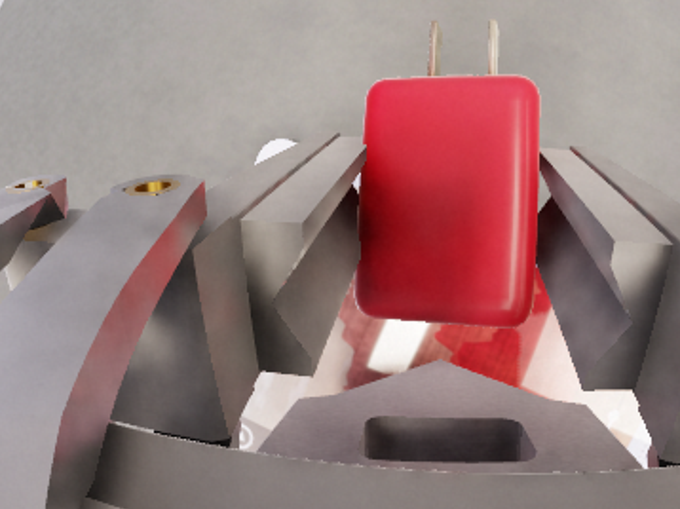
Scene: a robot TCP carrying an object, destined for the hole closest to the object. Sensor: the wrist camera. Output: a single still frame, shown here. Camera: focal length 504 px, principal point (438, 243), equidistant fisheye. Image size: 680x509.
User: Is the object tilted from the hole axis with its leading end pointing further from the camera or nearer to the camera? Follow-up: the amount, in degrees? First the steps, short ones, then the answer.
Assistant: Leading end at (446, 318)
50 mm back along its center line: (455, 82)
If it were straight, that would be at (453, 82)
The difference has a component of 0.3 px nearer to the camera
At about 1.38 px/mm, that's 0.3 / 1.38 = 0.2 mm
Its rear end leans asin(0.2 / 50) = 0° that way
=> 0°
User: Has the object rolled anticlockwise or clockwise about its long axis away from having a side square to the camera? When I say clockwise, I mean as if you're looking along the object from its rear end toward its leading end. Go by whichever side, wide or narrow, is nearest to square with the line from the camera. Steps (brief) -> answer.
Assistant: Across its leading end, its midline runs from (370, 312) to (526, 323)
Square to the camera, that would run from (366, 314) to (525, 320)
So it's rolled about 11° clockwise
=> Clockwise
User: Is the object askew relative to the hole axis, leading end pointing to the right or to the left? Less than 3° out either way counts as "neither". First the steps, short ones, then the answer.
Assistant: Leading end at (446, 318)
50 mm back along its center line: (455, 82)
If it were straight, that would be at (453, 82)
The difference has a component of 2.2 px to the right
At about 4.69 px/mm, that's 2.2 / 4.69 = 0.5 mm
Its rear end leans asin(0.5 / 50) = 1° that way, so its leading end points to the left
=> neither
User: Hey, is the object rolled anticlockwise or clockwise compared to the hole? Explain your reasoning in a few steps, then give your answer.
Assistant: Across its leading end, its midline runs from (370, 312) to (526, 323)
Matched to the hole, that would run from (366, 314) to (525, 320)
So it's rolled about 13° clockwise
=> Clockwise
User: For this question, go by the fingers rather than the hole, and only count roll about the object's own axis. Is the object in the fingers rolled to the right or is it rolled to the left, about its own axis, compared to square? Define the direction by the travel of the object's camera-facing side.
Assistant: Left
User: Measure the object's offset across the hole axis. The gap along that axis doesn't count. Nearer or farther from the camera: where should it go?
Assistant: farther
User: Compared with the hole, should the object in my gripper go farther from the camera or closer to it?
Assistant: It should go farther from the camera.
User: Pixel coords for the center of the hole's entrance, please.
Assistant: (445, 437)
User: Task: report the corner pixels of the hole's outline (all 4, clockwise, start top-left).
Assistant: (367, 415), (520, 418), (541, 461), (352, 458)
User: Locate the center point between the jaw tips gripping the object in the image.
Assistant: (452, 189)
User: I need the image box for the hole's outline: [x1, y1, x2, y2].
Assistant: [352, 415, 541, 461]
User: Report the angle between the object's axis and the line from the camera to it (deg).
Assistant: 80°
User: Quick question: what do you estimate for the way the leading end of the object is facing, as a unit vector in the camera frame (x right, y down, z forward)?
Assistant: [-0.04, 1.00, 0.02]
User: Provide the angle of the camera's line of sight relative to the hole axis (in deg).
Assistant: 67°
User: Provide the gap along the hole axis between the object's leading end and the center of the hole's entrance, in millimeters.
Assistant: 28.6 mm
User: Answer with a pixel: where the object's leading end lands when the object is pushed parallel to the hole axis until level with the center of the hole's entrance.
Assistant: (442, 444)
